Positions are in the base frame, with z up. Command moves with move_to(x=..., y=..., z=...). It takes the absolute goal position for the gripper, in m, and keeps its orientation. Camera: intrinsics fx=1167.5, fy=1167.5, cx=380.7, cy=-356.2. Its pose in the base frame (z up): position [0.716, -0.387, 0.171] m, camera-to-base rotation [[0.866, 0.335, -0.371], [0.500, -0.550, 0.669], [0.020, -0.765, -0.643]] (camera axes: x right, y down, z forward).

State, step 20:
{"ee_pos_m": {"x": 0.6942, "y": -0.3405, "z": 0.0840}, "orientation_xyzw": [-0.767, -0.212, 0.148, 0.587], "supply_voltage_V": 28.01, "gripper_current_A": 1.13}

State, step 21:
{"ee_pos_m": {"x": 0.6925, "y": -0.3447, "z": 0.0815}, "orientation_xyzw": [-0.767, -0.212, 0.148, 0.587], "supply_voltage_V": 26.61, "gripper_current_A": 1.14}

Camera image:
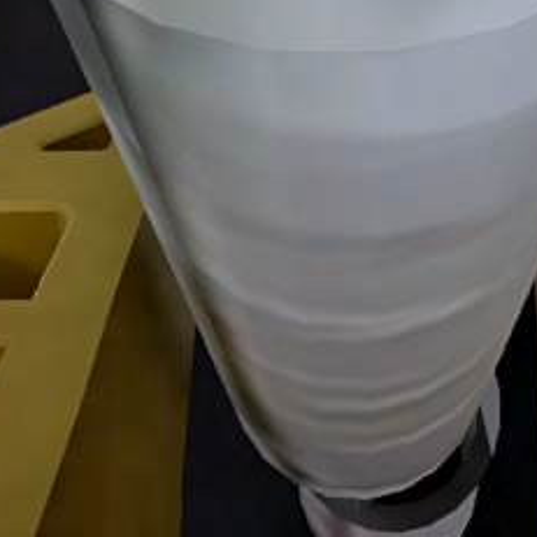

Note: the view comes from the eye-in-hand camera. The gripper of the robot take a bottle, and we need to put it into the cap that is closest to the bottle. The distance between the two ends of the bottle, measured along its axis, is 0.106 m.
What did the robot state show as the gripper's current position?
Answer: {"x": 0.6925, "y": -0.3447, "z": 0.0815}
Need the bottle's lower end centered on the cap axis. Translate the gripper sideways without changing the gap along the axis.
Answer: move_to(x=0.6951, y=-0.3412, z=0.0815)
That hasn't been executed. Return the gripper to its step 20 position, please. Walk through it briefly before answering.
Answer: Now at {"x": 0.6925, "y": -0.3447, "z": 0.0815}
Move by {"x": 0.0017, "y": 0.0042, "z": 0.0025}
x: 0.6925 + 0.0017 = 0.6942
y: -0.3447 + 0.0042 = -0.3405
z: 0.0815 + 0.0025 = 0.0840
=> move_to(x=0.6942, y=-0.3405, z=0.0840)
